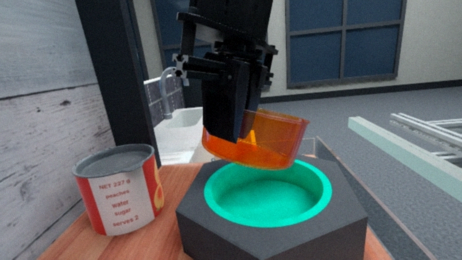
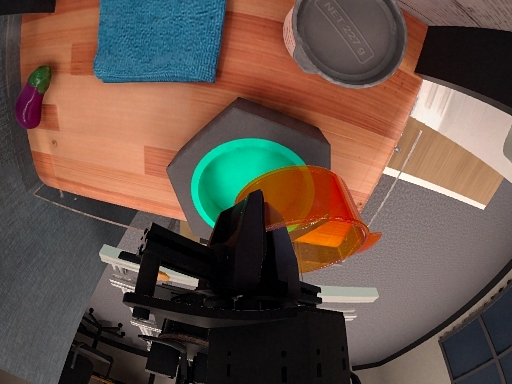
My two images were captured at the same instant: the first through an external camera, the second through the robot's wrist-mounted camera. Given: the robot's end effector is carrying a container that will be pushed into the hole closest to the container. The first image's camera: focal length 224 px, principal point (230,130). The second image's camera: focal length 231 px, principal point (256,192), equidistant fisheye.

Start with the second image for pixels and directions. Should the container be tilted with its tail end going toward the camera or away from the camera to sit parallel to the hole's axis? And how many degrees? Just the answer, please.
19 degrees toward
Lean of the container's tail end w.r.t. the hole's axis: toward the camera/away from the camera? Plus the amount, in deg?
19 degrees away
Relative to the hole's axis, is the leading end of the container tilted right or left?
Left
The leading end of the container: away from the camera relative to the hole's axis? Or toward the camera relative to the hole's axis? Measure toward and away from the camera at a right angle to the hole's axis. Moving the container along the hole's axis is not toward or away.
Toward
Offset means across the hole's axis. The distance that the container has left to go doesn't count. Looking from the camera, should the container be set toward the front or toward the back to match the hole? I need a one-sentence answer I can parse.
It should be set toward the back.
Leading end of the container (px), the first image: (246,154)
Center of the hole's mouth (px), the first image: (265,182)
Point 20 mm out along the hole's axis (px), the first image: (263,158)
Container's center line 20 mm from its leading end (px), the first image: (251,131)
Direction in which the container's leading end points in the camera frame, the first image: [-0.21, 0.97, 0.16]
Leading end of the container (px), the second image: (290,201)
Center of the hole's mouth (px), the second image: (252,197)
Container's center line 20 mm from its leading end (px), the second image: (295,227)
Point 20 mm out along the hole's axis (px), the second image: (251,214)
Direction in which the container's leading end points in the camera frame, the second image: [-0.08, -0.80, 0.59]
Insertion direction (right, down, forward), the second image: [0.02, -0.56, 0.83]
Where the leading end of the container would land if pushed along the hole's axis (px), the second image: (288,190)
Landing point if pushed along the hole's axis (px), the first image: (247,168)
